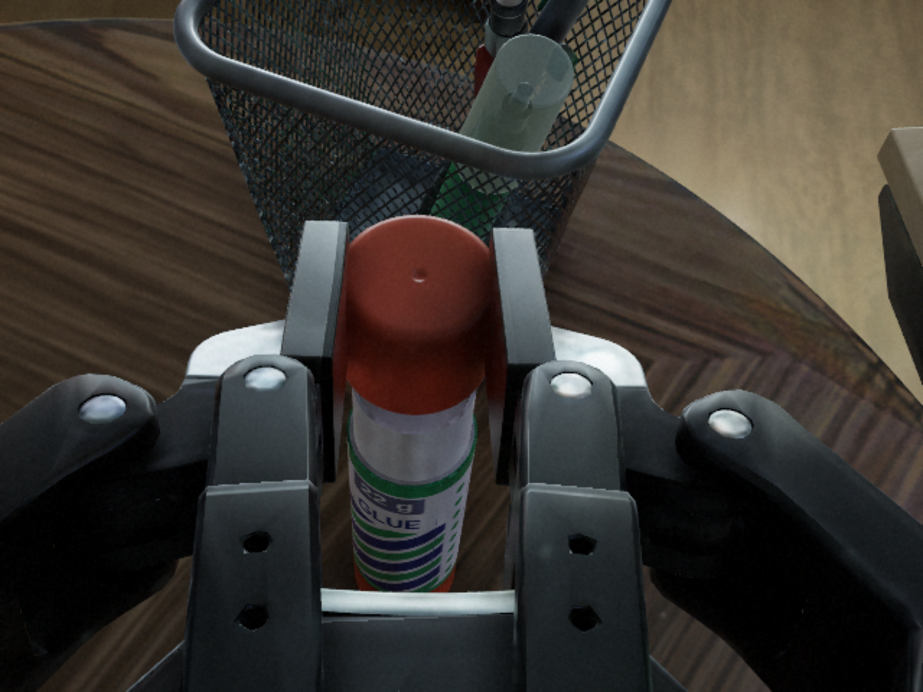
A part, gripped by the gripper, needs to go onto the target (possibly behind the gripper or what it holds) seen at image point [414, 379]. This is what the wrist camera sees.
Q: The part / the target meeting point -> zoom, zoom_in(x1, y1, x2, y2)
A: zoom_in(240, 190, 550, 500)
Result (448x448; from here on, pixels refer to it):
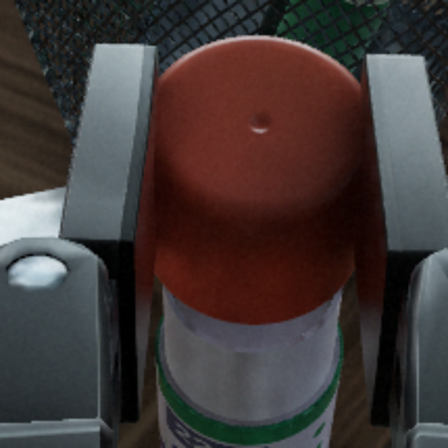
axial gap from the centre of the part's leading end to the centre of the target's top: 14.4 mm
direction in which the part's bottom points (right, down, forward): [-0.07, 0.54, 0.84]
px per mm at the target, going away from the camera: 6.7
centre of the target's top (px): (253, 273)
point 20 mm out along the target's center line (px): (258, 185)
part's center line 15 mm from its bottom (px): (257, 157)

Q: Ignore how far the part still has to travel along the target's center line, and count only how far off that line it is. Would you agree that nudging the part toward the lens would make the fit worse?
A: Yes

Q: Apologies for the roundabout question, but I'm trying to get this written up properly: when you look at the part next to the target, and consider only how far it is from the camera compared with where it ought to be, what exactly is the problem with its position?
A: It's too close to the camera
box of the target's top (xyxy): [161, 197, 343, 353]
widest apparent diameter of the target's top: 182 px
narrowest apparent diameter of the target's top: 155 px
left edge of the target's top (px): (161, 268)
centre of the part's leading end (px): (252, 229)
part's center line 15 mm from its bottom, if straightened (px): (256, 156)
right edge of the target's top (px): (344, 277)

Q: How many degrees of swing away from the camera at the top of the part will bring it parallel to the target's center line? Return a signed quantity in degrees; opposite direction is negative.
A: 0.3
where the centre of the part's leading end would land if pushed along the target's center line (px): (249, 290)
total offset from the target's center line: 2.7 mm
